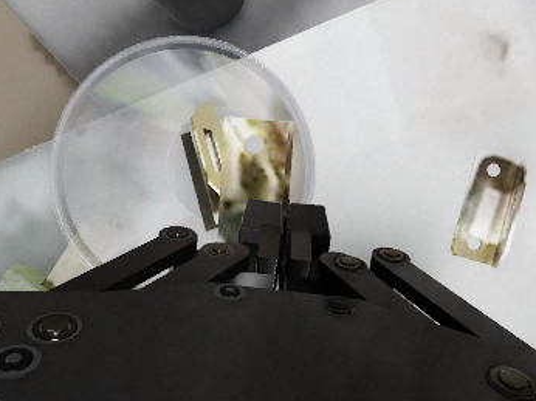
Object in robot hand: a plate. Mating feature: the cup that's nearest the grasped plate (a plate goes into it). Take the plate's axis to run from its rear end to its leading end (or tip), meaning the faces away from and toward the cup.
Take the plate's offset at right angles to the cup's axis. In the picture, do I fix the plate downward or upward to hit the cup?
Fix it upward in the picture.

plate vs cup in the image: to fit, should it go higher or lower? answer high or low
high

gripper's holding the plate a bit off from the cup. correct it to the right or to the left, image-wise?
to the left

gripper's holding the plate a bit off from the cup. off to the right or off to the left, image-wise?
to the right

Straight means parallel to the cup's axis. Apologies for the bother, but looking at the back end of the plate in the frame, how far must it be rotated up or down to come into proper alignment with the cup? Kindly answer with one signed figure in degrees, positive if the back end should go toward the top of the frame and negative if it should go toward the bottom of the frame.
+13°

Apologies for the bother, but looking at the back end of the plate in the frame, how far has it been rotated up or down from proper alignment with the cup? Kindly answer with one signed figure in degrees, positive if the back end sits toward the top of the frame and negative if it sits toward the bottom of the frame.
-13°

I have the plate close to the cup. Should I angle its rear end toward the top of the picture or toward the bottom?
Top
